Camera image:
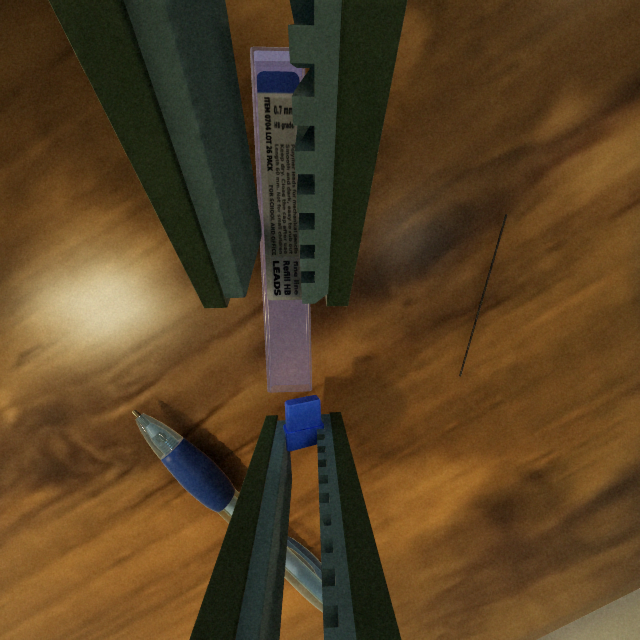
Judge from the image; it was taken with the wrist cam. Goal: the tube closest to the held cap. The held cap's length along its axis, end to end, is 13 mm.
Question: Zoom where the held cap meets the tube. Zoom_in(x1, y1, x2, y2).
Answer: zoom_in(230, 340, 340, 450)
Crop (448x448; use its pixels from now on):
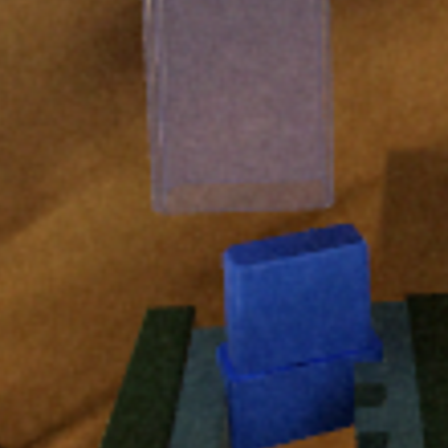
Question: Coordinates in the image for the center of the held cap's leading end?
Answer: (295, 244)
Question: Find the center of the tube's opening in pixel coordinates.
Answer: (246, 194)
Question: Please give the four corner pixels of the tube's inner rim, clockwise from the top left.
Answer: (171, 184), (325, 178), (325, 205), (161, 211)
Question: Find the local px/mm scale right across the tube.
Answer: 16.8
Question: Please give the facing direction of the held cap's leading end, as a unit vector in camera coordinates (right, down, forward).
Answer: [-0.03, -0.99, -0.17]
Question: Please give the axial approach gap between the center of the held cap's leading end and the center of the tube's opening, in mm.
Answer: 6 mm
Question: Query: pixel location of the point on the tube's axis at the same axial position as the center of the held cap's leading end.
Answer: (249, 282)
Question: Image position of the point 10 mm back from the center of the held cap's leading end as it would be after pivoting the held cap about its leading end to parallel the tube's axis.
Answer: (300, 382)
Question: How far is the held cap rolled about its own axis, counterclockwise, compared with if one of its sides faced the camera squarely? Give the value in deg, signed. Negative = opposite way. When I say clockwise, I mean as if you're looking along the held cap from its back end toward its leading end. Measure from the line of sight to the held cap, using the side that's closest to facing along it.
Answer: -15
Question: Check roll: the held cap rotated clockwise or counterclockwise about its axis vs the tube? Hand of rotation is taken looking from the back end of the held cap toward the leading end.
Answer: Clockwise
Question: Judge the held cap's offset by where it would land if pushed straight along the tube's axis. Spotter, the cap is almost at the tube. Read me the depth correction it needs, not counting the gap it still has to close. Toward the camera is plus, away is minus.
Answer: +5 mm
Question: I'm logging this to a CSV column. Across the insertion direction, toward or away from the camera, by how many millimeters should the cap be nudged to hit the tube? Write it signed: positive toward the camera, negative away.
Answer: 5
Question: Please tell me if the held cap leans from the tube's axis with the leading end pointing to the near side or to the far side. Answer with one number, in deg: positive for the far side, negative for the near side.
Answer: 0
